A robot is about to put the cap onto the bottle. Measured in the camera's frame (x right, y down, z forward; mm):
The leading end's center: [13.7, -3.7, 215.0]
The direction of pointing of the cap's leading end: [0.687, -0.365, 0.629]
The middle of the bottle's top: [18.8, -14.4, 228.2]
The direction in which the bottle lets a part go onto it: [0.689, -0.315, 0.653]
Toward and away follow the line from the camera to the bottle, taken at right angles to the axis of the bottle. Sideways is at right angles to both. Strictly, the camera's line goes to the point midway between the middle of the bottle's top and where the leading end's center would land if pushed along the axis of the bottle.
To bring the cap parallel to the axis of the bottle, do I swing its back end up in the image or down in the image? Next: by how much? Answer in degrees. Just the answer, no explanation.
3 deg up

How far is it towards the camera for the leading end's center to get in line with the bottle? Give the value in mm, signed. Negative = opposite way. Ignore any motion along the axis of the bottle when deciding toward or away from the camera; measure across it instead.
-4.1

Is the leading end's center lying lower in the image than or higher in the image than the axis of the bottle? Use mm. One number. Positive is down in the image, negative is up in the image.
7.6

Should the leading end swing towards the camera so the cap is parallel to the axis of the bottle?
no
